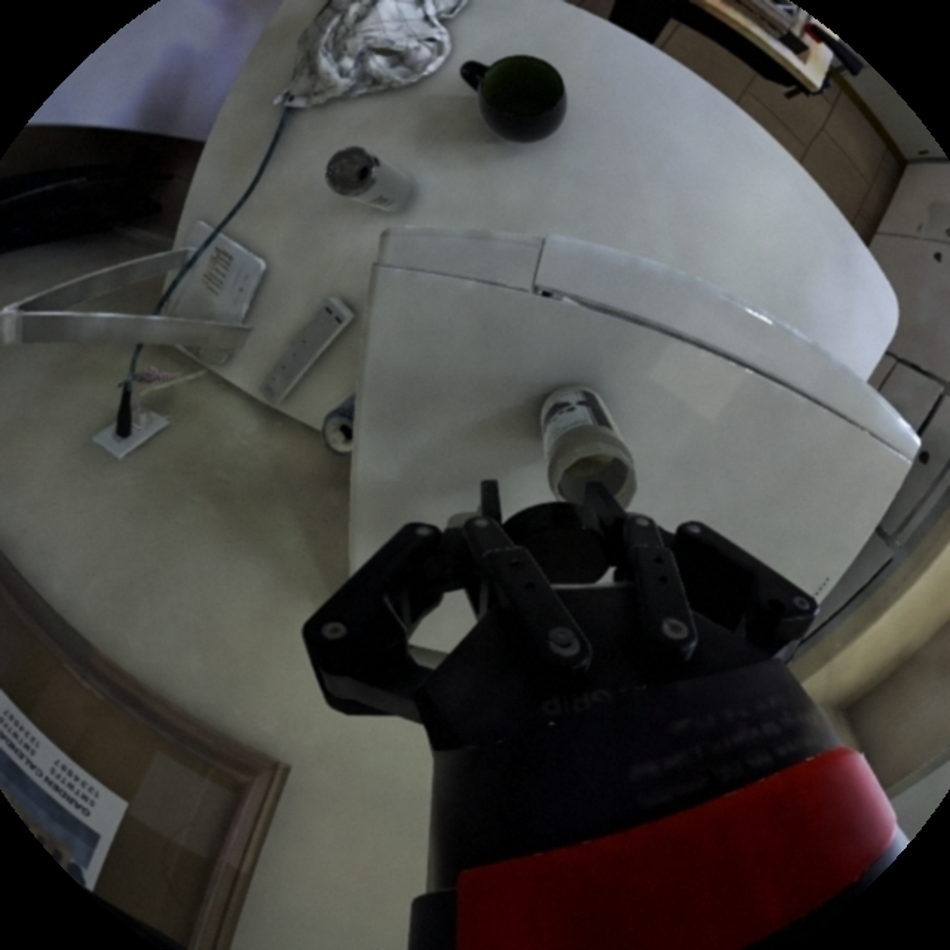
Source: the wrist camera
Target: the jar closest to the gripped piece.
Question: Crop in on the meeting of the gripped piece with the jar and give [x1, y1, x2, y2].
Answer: [370, 300, 690, 620]
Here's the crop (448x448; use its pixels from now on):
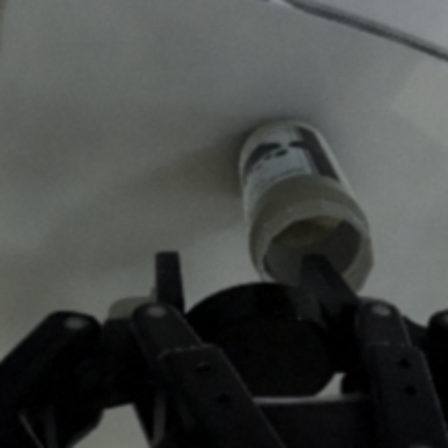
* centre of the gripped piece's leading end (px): (253, 340)
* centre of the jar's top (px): (316, 264)
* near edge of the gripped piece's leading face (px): (239, 284)
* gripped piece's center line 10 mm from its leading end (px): (257, 368)
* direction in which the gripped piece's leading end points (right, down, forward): [0.01, -0.63, 0.78]
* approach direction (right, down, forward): [0.10, -0.51, 0.86]
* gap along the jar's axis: 31.6 mm
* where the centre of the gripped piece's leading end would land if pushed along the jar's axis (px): (247, 276)
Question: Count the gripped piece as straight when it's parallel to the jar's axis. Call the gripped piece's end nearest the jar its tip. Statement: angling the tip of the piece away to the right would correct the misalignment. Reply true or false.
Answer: true
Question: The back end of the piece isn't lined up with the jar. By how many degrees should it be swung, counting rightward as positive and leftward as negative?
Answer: -2.9°
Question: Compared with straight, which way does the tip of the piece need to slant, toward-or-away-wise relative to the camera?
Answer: Away from the camera
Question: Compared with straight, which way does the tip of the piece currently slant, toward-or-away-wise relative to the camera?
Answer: Toward the camera
